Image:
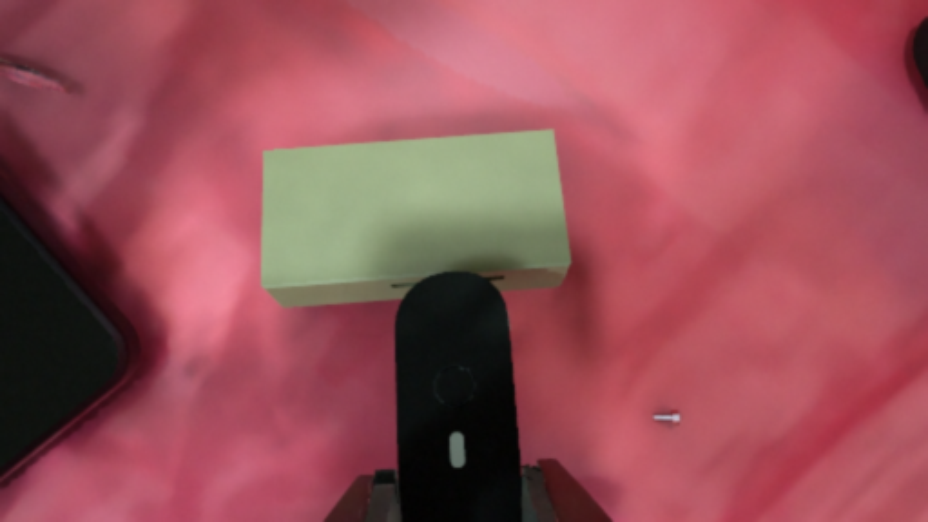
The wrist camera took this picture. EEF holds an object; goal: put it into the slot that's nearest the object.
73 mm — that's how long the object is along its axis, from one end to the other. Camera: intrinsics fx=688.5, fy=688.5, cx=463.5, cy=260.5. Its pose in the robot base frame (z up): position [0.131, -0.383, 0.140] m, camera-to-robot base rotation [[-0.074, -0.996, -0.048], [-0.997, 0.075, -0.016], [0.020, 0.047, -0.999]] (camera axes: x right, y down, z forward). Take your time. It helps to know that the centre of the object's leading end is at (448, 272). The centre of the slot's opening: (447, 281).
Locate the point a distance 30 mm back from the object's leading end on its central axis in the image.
(459, 474)

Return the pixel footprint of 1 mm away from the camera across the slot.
1.8

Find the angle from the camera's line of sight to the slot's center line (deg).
73 deg

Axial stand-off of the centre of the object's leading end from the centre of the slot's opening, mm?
1 mm

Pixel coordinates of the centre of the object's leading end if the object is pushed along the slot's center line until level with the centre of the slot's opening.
(448, 266)

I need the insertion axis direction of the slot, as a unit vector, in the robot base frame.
[0.93, 0.00, -0.37]

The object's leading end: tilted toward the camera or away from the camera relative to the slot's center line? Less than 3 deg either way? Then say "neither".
neither

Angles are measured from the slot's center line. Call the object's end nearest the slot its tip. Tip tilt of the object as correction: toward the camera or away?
As correction, the tip should be tilted 2° toward the camera.

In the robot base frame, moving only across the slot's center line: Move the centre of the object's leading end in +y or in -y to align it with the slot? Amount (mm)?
0 mm

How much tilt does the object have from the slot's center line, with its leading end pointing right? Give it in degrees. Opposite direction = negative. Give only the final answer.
1

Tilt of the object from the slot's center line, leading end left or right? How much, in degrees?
Right, 1 deg

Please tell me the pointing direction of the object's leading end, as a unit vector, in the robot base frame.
[0.92, -0.02, -0.40]

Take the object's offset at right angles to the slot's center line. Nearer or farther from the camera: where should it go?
farther

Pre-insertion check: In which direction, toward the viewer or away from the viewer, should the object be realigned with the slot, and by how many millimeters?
Away from the viewer, 8 mm

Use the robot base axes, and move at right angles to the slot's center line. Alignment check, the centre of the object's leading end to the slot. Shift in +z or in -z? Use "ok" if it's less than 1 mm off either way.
-z
